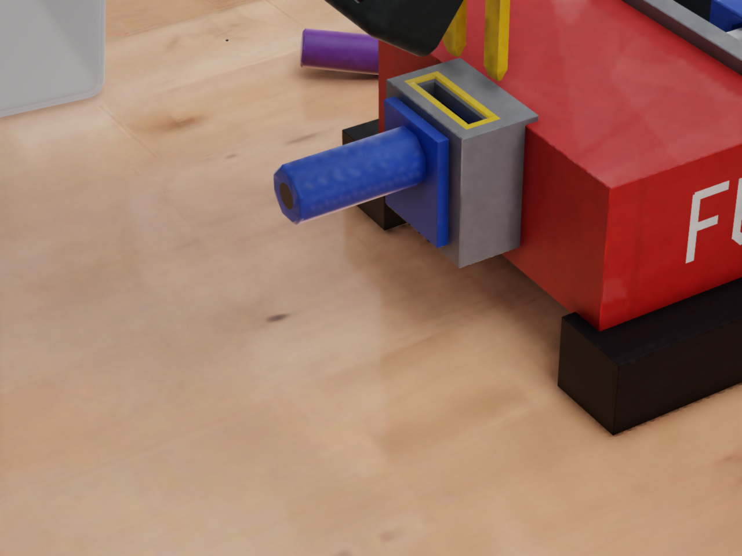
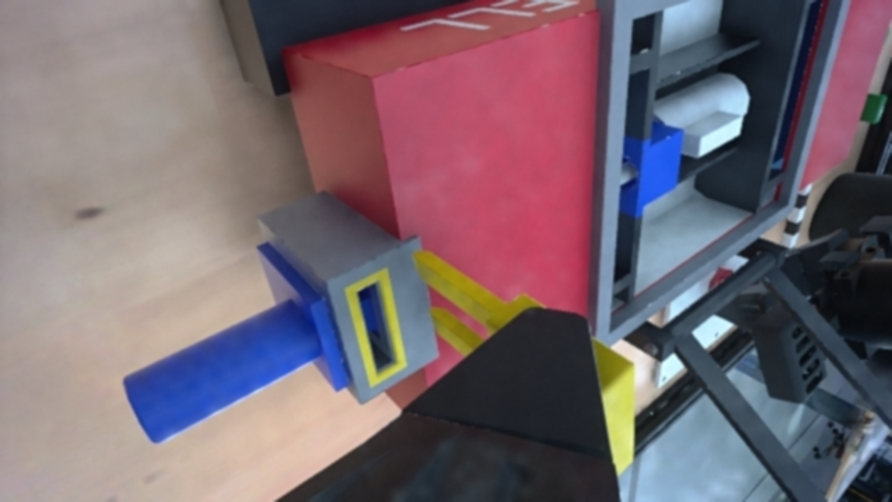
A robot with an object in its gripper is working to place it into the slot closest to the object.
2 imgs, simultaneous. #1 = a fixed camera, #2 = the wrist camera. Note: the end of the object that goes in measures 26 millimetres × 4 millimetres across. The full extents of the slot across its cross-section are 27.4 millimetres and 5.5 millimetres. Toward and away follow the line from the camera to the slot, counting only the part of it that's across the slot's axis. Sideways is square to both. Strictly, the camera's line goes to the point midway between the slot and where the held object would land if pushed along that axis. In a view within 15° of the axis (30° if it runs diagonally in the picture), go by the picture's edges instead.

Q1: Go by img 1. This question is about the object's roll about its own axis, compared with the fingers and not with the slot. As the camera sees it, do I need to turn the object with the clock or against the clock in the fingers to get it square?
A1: with
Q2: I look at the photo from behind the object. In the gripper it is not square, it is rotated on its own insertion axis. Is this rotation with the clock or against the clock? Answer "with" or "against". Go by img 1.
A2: against
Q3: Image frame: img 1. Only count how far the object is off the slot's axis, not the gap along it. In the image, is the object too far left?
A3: No
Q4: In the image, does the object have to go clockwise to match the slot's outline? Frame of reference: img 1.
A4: Yes.
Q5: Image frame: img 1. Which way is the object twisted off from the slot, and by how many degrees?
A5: Counterclockwise, 7°
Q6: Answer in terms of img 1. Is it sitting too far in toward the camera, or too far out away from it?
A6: Too far out away from it
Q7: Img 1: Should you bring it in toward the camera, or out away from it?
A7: In toward the camera
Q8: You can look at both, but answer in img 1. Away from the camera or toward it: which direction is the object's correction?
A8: Toward the camera.
